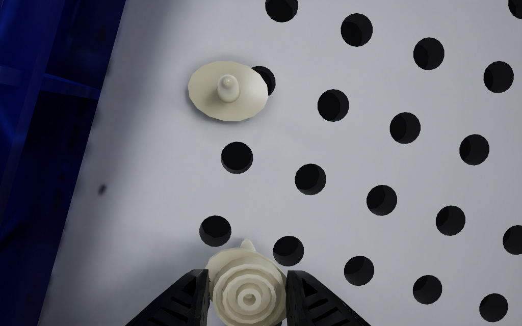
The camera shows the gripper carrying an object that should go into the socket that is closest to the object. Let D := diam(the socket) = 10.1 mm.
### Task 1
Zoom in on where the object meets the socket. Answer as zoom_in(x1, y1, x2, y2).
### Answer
zoom_in(180, 160, 340, 320)
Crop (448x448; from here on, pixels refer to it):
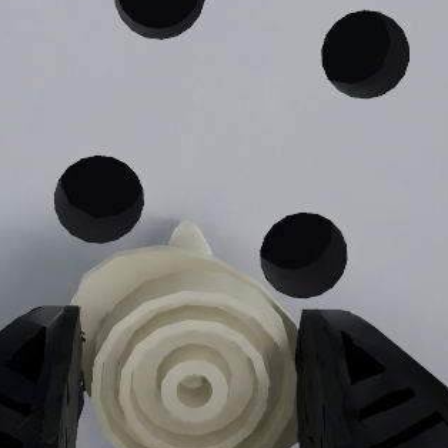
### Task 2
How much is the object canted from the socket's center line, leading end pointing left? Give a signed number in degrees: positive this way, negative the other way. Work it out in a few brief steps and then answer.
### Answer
Leading end at x=186, y=220
30 mm back along its center line: x=192, y=342
If it were straight, that would be at x=198, y=312
The difference has a component of 6.3 px left
At about 11.37 px/mm, that's 6.3 / 11.37 = 0.6 mm
Its rear end leans asin(0.6 / 30) = 1° that way, so its leading end points right
=> -1
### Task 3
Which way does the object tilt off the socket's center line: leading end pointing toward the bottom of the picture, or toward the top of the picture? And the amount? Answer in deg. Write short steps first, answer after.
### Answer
Leading end at x=186, y=220
30 mm back along its center line: x=192, y=342
If it were straight, that would be at x=198, y=312
The difference has a component of 30.6 px toward the bottom of the picture
At about 11.04 px/mm, that's 30.6 / 11.04 = 2.8 mm
Its rear end leans asin(2.8 / 30) = 5° that way, so its leading end points toward the top of the picture
=> up, 5°
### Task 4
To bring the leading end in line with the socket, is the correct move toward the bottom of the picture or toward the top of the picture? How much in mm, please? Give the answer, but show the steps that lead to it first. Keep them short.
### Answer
Leading end at x=186, y=220, socket at x=99, y=199
Gap along the axis ≈ 2.4 mm
Pushed straight in, it lands at x=185, y=214
Its miss has a component of 16.7 px toward the bottom of the picture
Scale that way ≈ 8.59 px/mm
Offset = 16.7 / 8.59 = 1.9 mm
=> up, 1.9 mm
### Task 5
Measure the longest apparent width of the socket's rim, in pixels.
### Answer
90 px
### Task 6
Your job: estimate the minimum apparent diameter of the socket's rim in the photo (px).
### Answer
87 px
